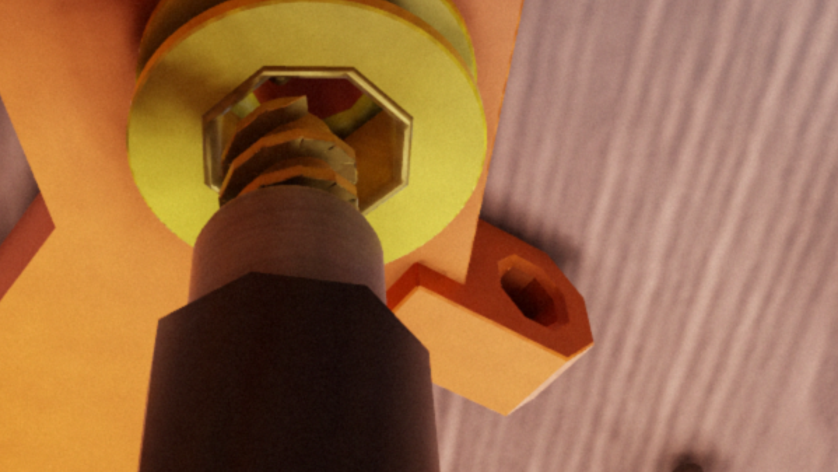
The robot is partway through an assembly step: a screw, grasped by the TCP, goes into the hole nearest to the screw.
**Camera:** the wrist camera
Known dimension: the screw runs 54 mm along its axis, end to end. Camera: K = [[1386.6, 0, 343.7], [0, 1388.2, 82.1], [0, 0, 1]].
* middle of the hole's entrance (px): (306, 153)
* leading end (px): (290, 141)
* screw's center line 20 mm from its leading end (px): (287, 297)
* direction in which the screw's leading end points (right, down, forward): [-0.02, -0.60, 0.80]
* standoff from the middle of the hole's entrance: 0.7 mm
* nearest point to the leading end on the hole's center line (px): (306, 157)
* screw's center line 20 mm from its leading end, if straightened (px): (289, 296)
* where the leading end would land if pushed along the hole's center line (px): (290, 136)
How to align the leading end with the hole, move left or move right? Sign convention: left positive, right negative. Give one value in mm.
-1.5
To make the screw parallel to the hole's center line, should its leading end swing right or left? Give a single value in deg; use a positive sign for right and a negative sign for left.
0
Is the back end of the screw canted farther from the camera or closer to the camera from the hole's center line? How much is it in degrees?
0°
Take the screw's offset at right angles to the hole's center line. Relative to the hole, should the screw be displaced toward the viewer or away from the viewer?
Away from the viewer
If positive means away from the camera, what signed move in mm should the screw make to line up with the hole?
+2.0 mm
